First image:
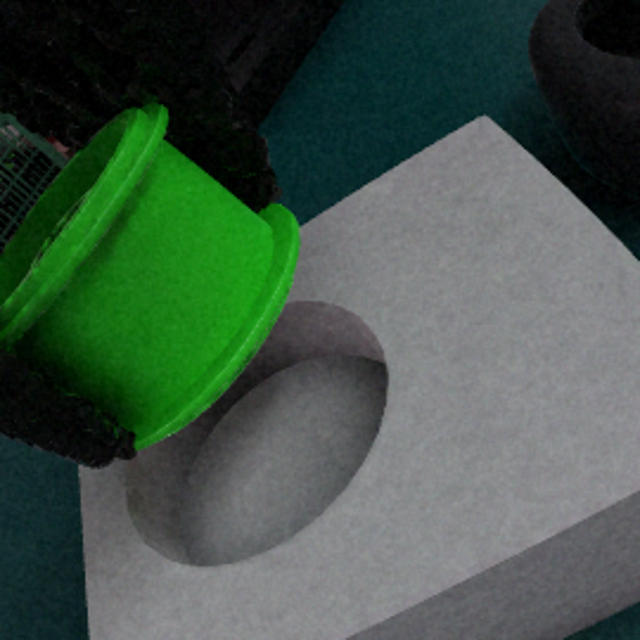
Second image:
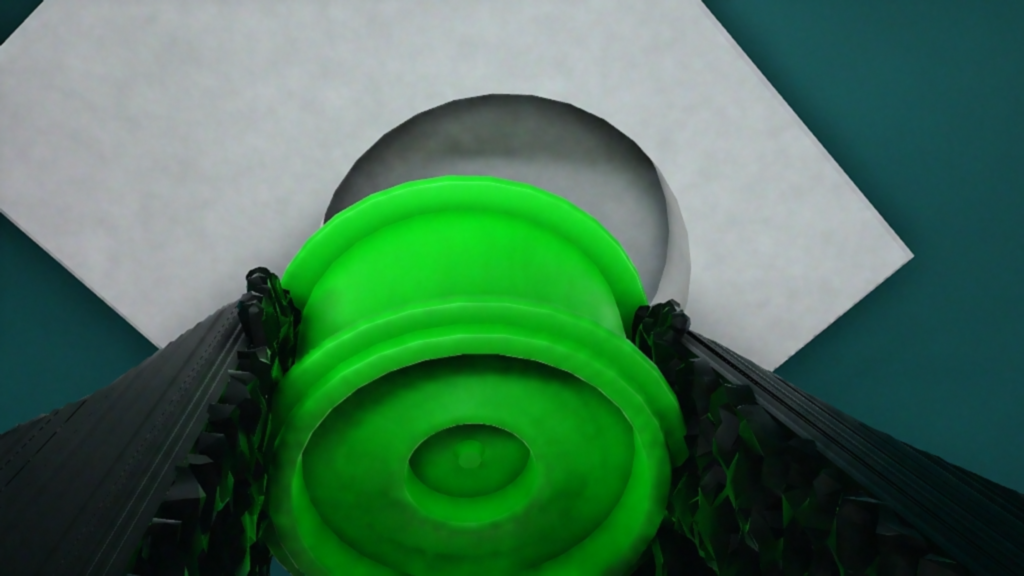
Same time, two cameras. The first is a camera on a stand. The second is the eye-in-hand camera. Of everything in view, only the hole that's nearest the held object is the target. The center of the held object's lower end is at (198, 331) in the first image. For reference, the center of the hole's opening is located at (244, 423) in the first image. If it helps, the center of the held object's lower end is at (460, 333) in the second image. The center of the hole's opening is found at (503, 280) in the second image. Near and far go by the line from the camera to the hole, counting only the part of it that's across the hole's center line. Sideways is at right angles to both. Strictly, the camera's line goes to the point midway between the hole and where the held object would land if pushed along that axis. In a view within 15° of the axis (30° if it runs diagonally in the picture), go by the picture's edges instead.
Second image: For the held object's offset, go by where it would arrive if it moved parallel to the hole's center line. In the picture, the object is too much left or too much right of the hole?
Too much left

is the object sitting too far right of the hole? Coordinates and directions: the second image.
no

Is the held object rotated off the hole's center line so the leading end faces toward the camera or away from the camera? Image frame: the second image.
Toward

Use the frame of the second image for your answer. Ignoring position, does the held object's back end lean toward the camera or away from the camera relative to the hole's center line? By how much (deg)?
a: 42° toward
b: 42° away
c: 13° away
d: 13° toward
c
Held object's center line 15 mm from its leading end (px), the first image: (94, 256)
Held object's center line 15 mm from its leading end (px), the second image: (468, 440)
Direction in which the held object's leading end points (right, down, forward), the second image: [-0.08, -0.55, 0.83]
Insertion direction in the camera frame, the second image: [-0.07, -0.36, 0.93]
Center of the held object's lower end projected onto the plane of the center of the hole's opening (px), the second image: (457, 285)
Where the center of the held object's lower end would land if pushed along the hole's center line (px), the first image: (258, 390)

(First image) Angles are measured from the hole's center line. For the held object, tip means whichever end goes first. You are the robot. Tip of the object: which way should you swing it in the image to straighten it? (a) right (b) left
b

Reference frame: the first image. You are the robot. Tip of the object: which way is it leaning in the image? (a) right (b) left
a

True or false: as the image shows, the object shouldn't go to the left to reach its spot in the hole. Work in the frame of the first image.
False

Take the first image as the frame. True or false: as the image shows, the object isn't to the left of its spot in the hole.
True
